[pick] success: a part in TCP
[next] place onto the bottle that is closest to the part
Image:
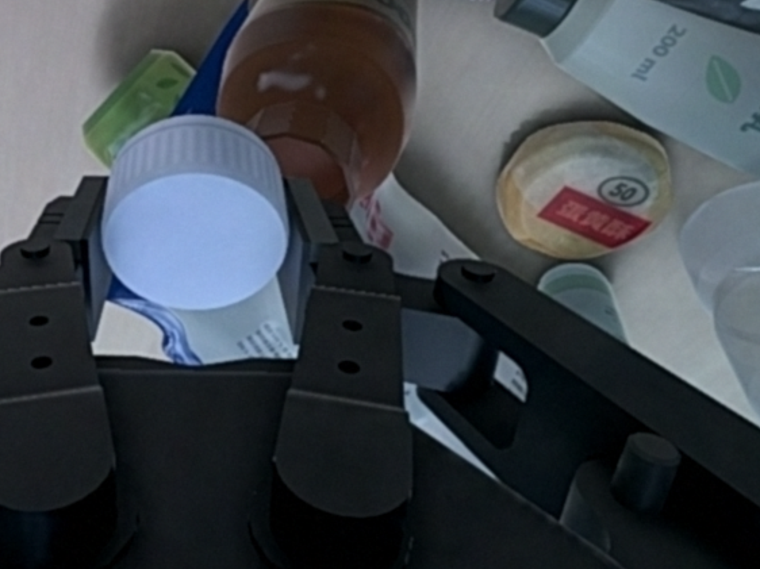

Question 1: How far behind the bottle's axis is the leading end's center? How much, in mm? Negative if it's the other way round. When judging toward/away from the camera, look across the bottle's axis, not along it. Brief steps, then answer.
Leading end at (195, 186), bottle at (287, 191)
Gap along the axis ≈ 16.9 mm
Pushed straight on, it lands at (213, 149)
Its miss has a component of 12.1 px toward the viewer
Scale that way ≈ 3.41 px/mm
Offset = 12.1 / 3.41 = 3.5 mm
=> -3.5

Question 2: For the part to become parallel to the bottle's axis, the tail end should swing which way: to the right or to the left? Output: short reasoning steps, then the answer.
Leading end at (195, 186)
20 mm back along its center line: (194, 244)
If it were straight, that would be at (168, 238)
The difference has a component of 26.7 px to the right
At about 4.9 px/mm, that's 26.7 / 4.9 = 5.4 mm
Its tail end leans asin(5.4 / 20) = 16° that way, so its leading end points to the left
=> Left

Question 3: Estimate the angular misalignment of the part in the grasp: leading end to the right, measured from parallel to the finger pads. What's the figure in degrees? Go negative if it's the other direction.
0

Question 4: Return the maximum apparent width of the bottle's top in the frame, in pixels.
134

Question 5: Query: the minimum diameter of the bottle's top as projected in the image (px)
110

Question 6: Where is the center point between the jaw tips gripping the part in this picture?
(195, 224)
